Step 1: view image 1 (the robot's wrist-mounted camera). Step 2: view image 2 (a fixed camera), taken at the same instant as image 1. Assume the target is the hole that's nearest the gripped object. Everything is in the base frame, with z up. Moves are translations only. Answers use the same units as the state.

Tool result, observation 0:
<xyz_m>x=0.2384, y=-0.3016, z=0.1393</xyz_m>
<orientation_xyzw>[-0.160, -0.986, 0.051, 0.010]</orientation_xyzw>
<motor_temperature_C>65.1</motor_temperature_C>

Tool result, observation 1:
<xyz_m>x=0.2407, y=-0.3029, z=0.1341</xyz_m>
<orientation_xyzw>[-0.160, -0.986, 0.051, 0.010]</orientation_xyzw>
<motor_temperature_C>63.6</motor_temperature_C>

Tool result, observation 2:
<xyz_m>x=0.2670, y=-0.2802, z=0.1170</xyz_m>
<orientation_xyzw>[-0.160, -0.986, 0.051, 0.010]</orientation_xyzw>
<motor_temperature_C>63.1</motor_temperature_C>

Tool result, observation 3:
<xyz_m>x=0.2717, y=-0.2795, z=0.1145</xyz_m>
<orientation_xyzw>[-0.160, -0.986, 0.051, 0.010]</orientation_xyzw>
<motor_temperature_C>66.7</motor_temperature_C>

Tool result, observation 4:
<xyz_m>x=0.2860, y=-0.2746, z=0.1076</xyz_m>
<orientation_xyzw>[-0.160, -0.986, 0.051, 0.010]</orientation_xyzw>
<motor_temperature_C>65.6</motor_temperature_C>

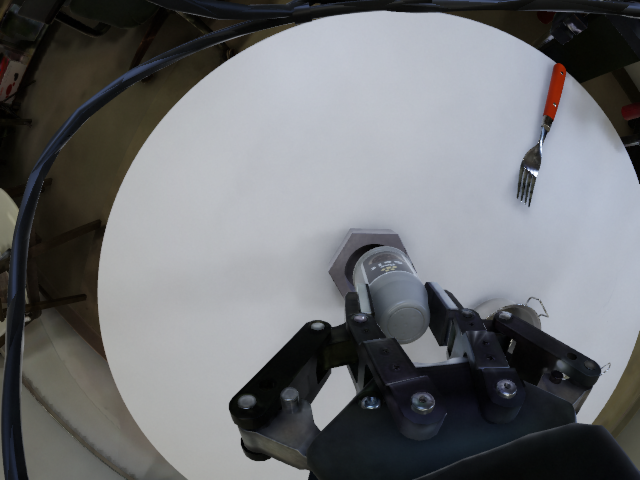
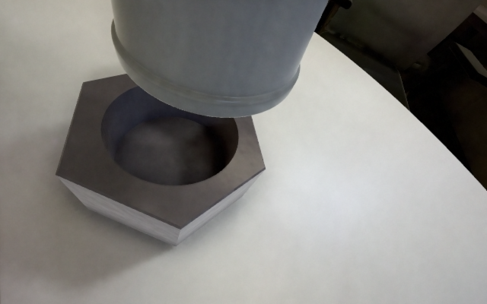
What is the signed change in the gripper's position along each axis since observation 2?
x=0.0190, y=0.0056, z=-0.0094
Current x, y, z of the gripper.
x=0.2860, y=-0.2746, z=0.1076
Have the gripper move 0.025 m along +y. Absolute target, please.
x=0.2860, y=-0.2496, z=0.1076
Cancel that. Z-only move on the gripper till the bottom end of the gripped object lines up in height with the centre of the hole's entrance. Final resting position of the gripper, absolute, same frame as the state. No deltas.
x=0.2860, y=-0.2746, z=0.0743
